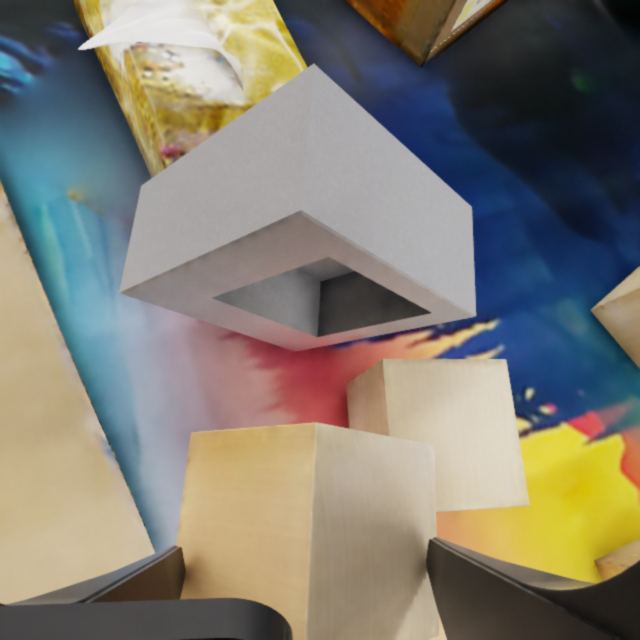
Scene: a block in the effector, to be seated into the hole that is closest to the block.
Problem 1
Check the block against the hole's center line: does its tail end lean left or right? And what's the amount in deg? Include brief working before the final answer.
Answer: Leading end at (312, 438)
50 mm back along its center line: (303, 604)
If it were straight, that would be at (301, 604)
The difference has a component of 2.3 px right
At about 3.25 px/mm, that's 2.3 / 3.25 = 0.7 mm
Its tail end leans asin(0.7 / 50) = 1° that way, so its leading end points left
=> Right, 1°
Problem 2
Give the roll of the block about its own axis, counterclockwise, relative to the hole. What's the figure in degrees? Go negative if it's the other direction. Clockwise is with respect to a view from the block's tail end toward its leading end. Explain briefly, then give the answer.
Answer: Across its leading end, its midline runs from (256, 441) to (383, 434)
Matched to the hole, that would run from (255, 441) to (384, 434)
So it's rolled about 0°
=> 0
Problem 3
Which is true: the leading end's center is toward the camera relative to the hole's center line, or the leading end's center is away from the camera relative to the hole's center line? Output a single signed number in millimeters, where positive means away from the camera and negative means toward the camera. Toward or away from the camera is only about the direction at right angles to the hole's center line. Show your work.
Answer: Leading end at (312, 438), hole at (321, 305)
Gap along the axis ≈ 50.7 mm
Pushed straight in, it lands at (321, 299)
Its miss has a component of 5.8 px toward the camera
Scale that way ≈ 0.94 px/mm
Offset = 5.8 / 0.94 = 6.2 mm
=> -6.2
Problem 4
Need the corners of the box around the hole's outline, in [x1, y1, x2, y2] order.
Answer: [210, 256, 432, 337]
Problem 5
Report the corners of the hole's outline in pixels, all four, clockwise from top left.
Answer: (210, 297), (328, 256), (432, 313), (317, 337)
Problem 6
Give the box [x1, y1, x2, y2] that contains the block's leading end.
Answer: [190, 421, 434, 448]
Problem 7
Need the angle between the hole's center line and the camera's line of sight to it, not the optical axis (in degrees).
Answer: 70°
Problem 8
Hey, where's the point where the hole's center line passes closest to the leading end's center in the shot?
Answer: (312, 440)
